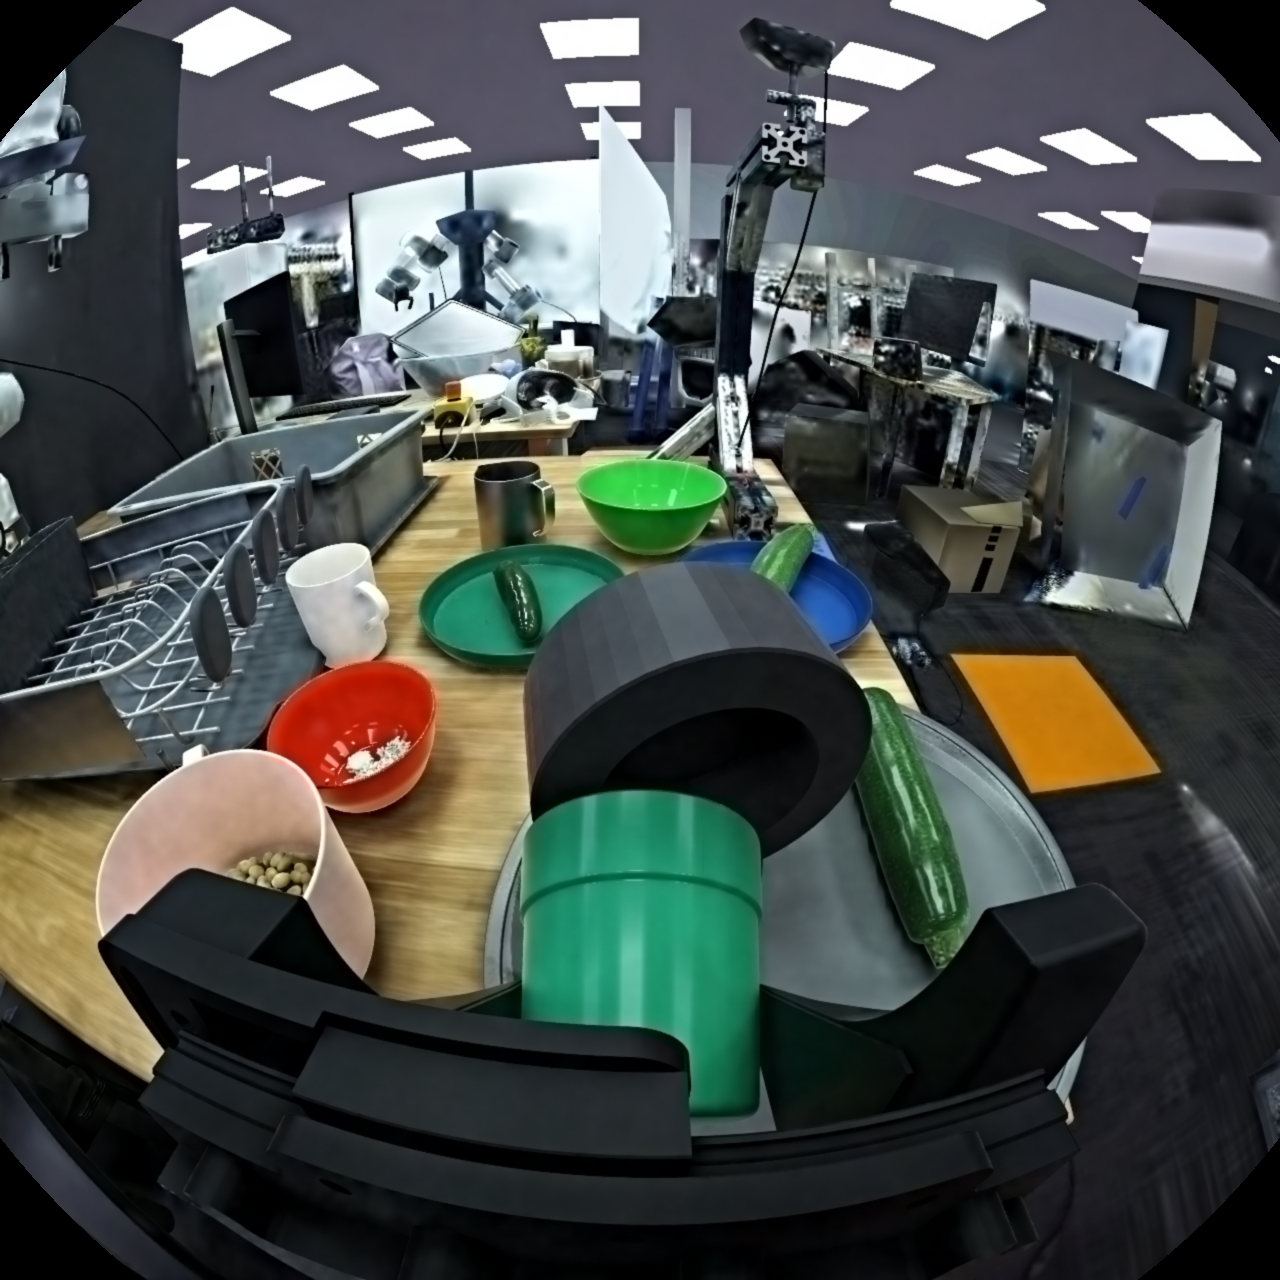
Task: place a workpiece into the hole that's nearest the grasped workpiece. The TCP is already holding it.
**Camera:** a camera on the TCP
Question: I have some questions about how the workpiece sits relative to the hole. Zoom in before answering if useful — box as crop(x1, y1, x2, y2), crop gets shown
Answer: crop(370, 440, 1080, 1150)
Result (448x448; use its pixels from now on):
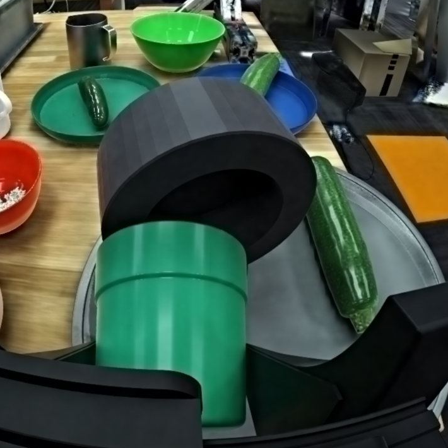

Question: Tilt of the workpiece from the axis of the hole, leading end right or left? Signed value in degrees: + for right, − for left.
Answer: 12

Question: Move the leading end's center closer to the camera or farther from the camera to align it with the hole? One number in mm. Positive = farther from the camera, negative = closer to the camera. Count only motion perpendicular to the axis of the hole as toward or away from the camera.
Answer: -4.1

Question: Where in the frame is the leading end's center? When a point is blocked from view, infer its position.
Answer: (171, 263)

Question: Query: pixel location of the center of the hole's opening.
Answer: (216, 223)

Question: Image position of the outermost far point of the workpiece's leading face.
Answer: (184, 294)

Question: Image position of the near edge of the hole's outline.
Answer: (205, 174)

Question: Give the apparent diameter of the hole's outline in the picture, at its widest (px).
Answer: 146 px

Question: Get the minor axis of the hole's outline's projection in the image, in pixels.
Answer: 85 px

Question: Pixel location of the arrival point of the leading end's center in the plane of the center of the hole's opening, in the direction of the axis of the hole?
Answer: (166, 243)
